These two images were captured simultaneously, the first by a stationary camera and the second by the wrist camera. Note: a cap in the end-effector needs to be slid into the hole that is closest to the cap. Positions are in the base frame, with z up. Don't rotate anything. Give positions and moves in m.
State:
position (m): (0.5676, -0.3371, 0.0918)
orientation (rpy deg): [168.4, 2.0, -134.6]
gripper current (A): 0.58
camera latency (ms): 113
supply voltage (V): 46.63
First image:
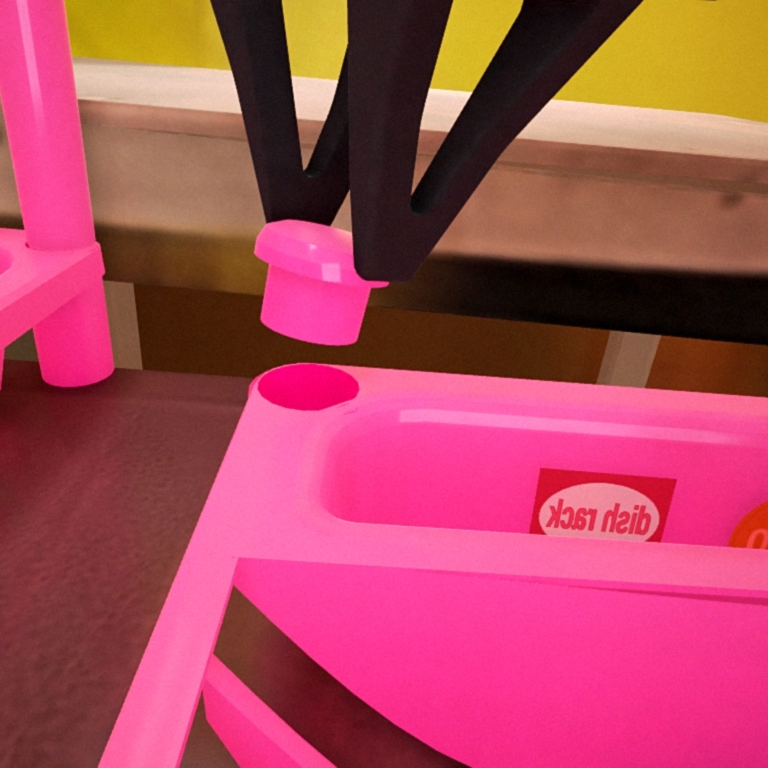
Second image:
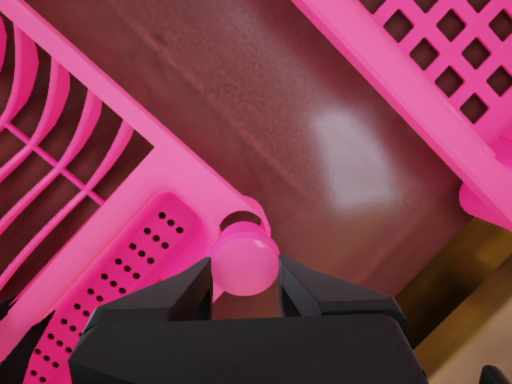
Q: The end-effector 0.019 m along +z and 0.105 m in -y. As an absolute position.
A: (0.5676, -0.4421, 0.1108)
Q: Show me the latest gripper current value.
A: 0.58 A
